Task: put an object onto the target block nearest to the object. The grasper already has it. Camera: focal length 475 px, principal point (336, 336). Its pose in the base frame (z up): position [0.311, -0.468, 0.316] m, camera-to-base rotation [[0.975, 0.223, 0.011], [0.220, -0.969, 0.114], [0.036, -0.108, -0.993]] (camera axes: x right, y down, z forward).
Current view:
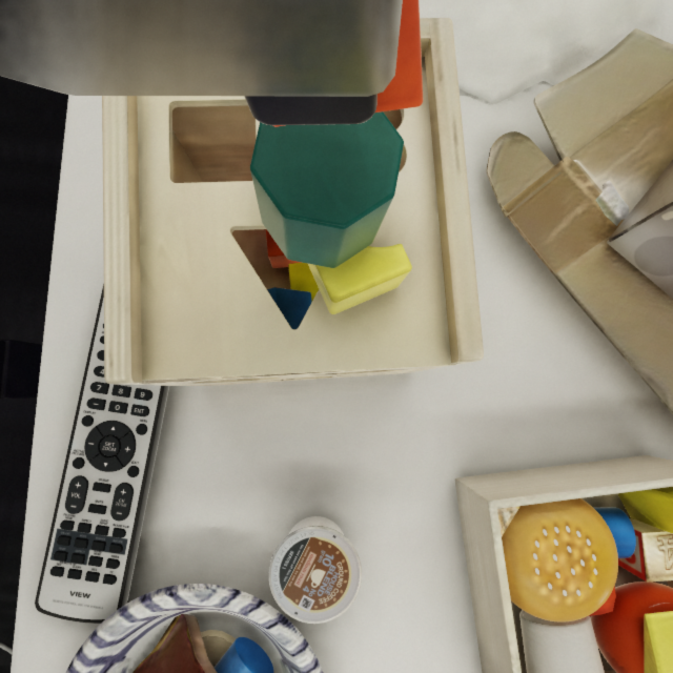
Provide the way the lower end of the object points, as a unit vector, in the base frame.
[0.24, 0.02, -0.97]

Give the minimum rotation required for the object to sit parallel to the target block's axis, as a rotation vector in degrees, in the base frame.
[-1, 14, 0]

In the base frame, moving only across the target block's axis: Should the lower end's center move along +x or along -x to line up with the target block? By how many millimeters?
-x, 1.4 mm

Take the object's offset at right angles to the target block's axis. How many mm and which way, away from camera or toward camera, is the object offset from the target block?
5.9 mm away from the camera.

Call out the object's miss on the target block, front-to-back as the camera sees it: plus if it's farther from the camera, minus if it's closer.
+5.9 mm

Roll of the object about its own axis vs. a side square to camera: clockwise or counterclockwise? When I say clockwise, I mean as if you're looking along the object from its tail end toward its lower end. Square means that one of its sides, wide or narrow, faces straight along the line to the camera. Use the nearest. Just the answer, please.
Clockwise

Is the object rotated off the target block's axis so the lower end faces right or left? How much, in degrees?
Right, 14 degrees

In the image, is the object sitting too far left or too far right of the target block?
Right

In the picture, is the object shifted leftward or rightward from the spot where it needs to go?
It's shifted rightward.

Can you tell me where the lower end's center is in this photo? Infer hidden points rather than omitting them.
(344, 53)

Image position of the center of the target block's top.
(327, 152)

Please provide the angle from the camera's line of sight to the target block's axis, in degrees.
27 degrees

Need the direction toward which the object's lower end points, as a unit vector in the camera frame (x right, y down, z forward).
[0.20, 0.14, 0.97]

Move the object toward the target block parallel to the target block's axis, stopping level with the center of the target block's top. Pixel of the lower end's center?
(338, 131)
